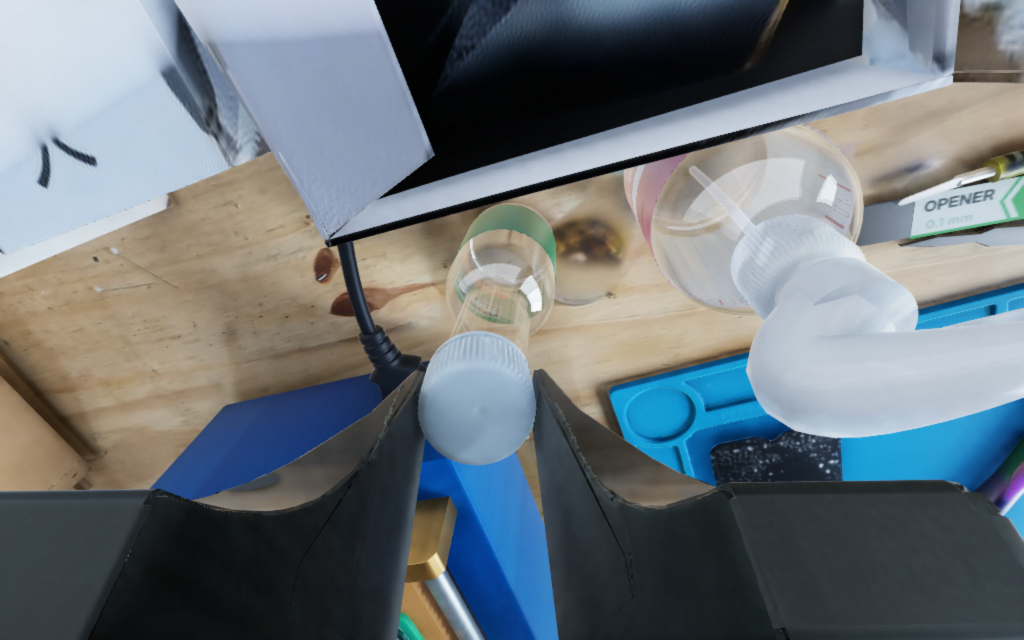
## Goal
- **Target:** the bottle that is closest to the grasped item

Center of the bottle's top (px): x=487, y=345
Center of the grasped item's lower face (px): x=478, y=380
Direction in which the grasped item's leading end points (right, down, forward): [-0.04, -0.27, 0.96]
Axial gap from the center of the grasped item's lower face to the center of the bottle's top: 18.6 mm
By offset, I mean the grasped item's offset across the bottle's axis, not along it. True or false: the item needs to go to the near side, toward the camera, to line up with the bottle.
True
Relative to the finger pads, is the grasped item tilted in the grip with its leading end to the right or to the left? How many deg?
Left, 1°
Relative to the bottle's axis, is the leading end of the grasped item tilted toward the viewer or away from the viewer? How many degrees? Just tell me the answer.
Away, 15°
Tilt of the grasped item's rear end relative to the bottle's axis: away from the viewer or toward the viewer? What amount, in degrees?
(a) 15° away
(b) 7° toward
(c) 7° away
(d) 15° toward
d
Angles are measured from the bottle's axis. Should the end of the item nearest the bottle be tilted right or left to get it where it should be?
right
